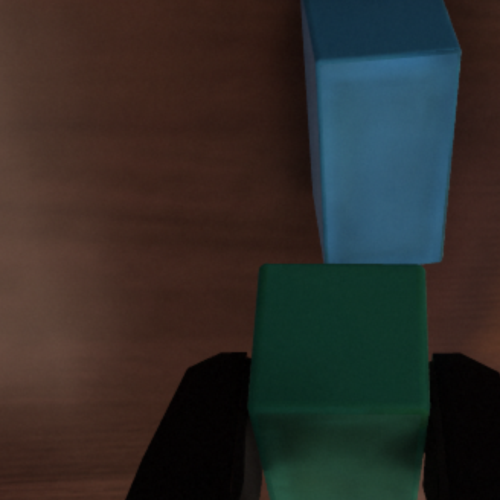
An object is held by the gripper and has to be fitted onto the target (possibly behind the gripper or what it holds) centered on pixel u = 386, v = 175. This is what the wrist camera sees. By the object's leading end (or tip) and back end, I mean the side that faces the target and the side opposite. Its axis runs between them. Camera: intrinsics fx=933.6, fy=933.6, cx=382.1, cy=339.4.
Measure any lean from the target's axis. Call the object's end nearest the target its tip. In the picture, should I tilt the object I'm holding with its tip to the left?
Yes
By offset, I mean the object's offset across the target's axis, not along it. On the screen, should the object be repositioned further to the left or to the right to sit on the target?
It should be repositioned further to the right.
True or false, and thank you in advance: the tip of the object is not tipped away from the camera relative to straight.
True
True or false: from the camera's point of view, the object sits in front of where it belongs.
False
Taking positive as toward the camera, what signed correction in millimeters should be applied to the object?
+11 mm
